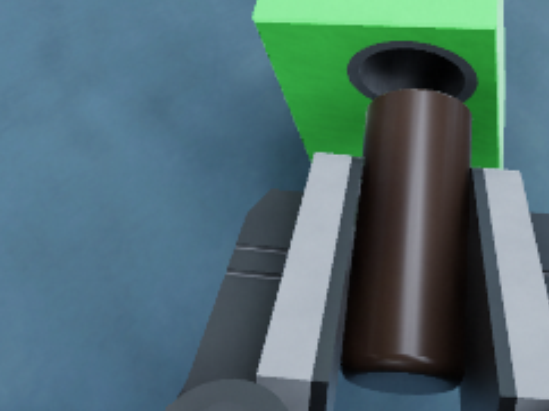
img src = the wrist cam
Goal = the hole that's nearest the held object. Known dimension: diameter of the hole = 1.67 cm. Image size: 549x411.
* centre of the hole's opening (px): [412, 78]
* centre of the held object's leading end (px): [419, 114]
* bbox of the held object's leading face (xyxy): [366, 87, 472, 138]
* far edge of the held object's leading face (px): [416, 137]
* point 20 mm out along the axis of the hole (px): [396, 205]
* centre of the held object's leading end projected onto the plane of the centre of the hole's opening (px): [423, 73]
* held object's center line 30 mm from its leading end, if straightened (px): [394, 341]
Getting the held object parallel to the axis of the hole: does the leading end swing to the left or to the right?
right
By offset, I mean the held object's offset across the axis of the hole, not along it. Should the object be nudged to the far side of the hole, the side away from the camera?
Yes
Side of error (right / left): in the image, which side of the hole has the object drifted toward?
Right
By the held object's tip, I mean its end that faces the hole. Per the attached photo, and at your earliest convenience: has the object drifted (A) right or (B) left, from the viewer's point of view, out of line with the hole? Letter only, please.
A
